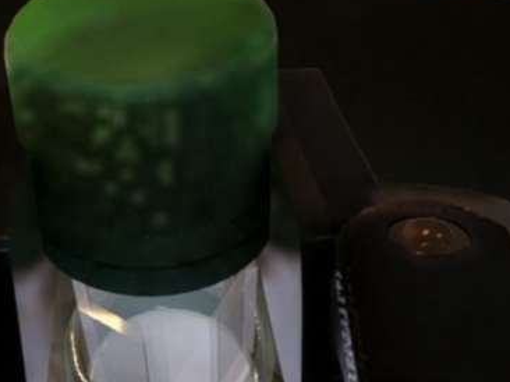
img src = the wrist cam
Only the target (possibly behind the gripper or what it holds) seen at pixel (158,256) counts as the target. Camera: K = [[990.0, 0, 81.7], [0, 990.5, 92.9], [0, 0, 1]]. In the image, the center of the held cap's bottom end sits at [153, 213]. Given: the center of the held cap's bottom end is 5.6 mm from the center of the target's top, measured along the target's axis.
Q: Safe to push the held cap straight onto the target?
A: No. Tilt the held cap's upper end 17° toward the camera, pivoting on its bottom. Shift the held cap 2 mm toward the camera. Then push it straight on.

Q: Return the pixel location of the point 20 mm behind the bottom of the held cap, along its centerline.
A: [140, 45]

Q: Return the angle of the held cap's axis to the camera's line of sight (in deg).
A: 51°

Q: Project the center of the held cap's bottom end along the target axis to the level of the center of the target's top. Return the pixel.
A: [156, 243]

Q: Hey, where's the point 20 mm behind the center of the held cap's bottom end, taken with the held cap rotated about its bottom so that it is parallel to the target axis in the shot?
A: [142, 86]
